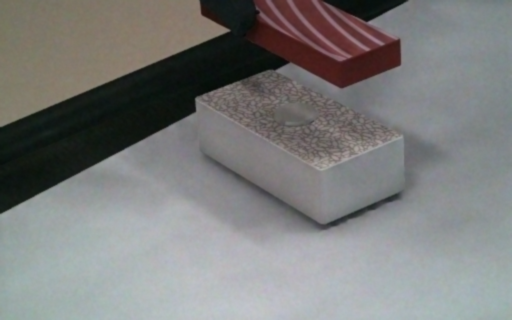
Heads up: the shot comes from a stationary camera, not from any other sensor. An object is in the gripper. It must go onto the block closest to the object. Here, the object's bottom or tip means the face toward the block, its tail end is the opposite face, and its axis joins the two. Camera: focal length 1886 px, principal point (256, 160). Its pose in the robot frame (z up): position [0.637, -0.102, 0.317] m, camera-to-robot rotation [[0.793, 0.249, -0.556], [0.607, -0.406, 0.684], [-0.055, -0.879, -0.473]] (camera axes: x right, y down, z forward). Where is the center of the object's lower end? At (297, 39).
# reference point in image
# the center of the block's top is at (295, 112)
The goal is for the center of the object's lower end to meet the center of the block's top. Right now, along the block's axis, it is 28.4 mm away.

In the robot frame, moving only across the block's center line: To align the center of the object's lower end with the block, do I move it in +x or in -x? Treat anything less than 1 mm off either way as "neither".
-x
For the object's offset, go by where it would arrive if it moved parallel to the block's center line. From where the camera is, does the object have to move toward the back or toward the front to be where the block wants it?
back
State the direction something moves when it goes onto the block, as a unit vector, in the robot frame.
[0.00, 0.00, -1.00]
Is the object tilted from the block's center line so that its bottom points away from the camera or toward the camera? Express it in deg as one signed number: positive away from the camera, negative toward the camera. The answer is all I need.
1
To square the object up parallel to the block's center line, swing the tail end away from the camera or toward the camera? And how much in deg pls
Away, 1 degree
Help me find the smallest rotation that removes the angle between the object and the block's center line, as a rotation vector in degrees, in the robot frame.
[-1, -1, 0]
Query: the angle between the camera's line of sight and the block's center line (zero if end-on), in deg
63 degrees
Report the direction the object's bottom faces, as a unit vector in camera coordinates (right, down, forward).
[0.06, 0.87, 0.49]
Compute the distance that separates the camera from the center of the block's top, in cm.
63.6 cm
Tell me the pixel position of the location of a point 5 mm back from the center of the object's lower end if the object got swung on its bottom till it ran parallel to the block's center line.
(296, 25)
